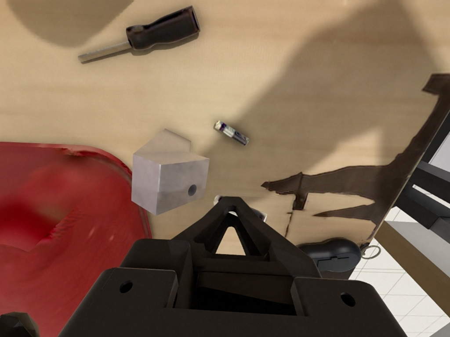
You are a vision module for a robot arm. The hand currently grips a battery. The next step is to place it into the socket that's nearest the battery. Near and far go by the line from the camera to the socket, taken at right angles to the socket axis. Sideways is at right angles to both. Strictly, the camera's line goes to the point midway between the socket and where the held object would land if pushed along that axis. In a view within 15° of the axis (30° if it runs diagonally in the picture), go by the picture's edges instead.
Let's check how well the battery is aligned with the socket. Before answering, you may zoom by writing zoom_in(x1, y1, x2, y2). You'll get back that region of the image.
zoom_in(160, 150, 260, 250)
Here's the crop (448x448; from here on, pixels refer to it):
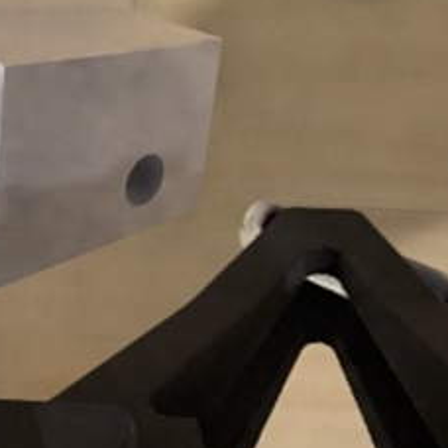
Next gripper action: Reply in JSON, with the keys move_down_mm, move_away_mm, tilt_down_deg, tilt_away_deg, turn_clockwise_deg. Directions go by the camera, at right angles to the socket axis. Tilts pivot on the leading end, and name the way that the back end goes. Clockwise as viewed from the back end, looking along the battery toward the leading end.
{"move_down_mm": 0.7, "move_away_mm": 0.2, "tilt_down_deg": 0, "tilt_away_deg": 0, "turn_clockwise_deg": 0}
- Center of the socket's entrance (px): (145, 180)
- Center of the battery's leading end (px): (250, 221)
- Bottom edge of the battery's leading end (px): (239, 247)
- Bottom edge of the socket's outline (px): (133, 206)
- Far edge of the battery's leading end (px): (261, 226)
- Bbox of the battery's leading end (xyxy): [233, 196, 266, 247]
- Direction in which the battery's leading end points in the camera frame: [-0.83, -0.26, 0.49]
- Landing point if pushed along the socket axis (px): (146, 176)
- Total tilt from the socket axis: 0°
